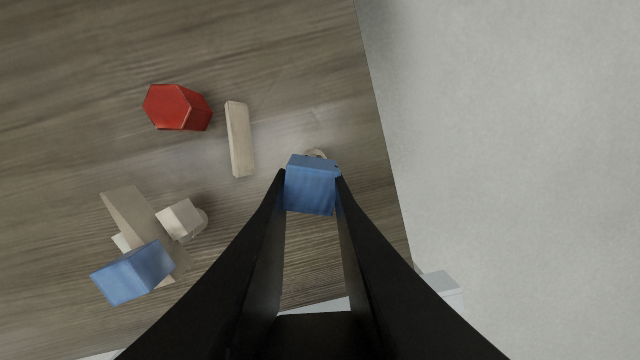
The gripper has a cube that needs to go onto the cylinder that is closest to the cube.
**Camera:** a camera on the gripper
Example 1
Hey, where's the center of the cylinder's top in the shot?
[312, 174]

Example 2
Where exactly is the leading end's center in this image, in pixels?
[311, 176]

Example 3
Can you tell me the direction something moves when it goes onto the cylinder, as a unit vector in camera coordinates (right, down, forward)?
[-0.02, -0.19, 0.98]

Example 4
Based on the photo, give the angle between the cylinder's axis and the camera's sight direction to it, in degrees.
9°

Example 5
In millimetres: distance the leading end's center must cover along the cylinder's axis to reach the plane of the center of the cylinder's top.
Hard to tell when looking along the axis: about 2 to 17 mm. A side view would settle it.

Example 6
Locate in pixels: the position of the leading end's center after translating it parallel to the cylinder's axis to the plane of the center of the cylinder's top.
[311, 175]

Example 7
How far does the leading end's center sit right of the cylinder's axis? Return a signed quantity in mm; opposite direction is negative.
-0.7

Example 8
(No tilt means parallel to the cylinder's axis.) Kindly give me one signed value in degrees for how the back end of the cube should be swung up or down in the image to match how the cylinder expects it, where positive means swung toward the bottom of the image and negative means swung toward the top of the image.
-7°

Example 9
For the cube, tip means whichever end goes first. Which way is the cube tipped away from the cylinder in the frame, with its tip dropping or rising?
rising
